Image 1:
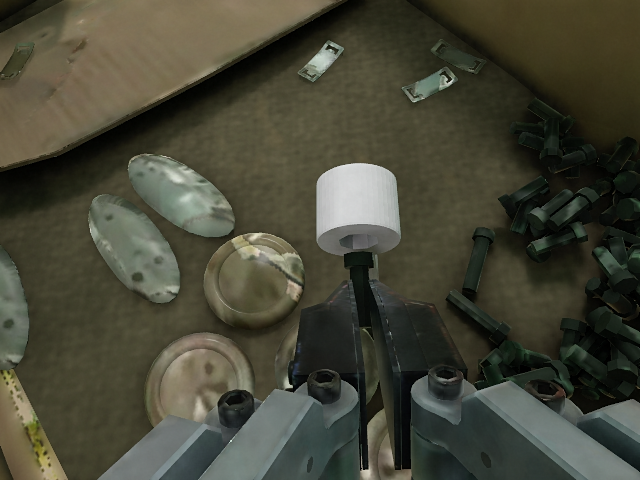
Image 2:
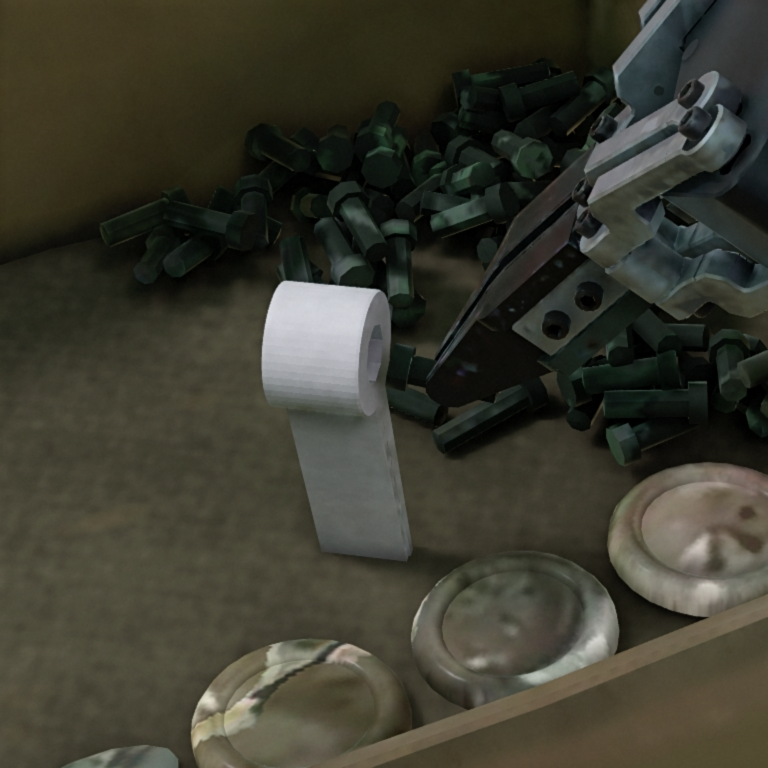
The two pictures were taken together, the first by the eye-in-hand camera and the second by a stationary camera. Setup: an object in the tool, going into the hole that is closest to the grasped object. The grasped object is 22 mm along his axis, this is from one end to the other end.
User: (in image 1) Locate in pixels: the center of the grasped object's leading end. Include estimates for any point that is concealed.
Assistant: (358,254)
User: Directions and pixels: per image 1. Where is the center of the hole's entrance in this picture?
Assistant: (358,241)
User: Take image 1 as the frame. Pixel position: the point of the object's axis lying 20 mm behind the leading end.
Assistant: (362,322)
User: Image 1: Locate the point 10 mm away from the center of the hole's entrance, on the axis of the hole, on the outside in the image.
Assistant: (359,273)
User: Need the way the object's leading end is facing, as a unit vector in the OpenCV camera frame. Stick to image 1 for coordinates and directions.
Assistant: [-0.03, -0.97, 0.23]
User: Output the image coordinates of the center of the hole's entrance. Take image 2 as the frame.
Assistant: (374,353)
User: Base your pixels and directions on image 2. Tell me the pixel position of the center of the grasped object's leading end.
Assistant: (390,365)
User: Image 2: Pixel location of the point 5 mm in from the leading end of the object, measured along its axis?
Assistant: (415,370)
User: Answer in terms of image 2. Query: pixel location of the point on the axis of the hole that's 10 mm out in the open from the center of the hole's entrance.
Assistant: (424,358)
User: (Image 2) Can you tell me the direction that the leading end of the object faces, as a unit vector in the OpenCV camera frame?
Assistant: [-0.97, -0.22, 0.10]
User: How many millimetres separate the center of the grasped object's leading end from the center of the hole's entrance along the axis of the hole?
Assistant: 3 mm
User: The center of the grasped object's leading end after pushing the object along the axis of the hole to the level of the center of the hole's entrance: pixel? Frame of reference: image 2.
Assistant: (375,363)
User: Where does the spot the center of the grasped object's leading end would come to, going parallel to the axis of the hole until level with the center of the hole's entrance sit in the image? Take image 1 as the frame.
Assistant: (358,245)
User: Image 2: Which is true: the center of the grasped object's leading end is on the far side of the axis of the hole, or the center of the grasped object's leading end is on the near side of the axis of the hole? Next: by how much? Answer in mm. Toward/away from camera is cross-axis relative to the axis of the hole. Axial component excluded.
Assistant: Far side, 2 mm
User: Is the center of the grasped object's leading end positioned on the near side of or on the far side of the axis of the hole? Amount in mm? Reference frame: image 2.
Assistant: Far side, 2 mm
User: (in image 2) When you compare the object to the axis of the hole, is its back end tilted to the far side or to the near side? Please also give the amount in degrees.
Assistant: Far side, 7.9°
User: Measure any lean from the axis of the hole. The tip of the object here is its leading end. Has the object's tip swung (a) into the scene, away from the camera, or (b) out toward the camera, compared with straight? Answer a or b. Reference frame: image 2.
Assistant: b
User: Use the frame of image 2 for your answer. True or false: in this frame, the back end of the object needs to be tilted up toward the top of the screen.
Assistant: True
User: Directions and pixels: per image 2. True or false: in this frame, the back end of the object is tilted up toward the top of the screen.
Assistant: False
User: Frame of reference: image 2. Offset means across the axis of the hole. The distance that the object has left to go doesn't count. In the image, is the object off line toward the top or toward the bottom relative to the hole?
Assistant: Toward the bottom
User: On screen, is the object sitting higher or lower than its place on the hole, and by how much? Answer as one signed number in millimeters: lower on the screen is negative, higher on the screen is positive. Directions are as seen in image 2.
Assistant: -2 mm
